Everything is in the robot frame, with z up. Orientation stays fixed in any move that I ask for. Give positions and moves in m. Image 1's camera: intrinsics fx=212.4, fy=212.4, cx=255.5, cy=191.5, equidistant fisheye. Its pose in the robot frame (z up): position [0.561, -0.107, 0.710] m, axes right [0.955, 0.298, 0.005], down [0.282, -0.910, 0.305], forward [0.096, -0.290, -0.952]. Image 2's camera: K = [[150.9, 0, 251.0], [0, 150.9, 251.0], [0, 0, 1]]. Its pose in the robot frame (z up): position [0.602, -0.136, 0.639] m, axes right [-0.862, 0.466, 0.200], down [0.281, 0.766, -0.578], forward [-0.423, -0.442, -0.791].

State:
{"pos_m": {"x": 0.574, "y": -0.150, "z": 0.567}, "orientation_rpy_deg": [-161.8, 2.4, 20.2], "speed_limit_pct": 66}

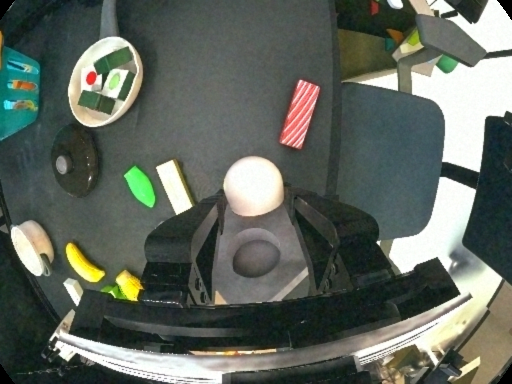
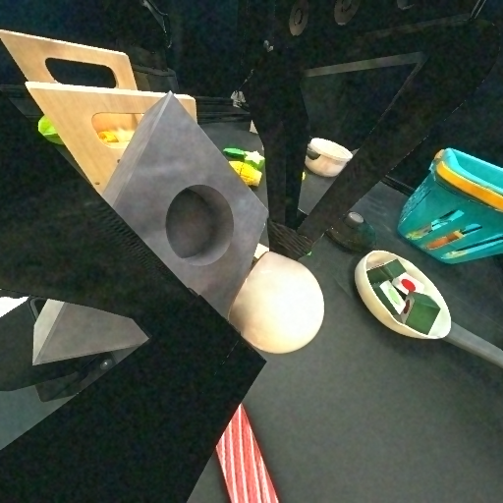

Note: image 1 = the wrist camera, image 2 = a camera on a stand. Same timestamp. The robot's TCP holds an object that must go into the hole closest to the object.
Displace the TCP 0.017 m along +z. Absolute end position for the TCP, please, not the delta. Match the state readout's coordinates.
{"x": 0.574, "y": -0.150, "z": 0.584}

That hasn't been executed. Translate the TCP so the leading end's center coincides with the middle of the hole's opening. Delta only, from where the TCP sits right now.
{"x": 0.008, "y": -0.036, "z": 0.005}
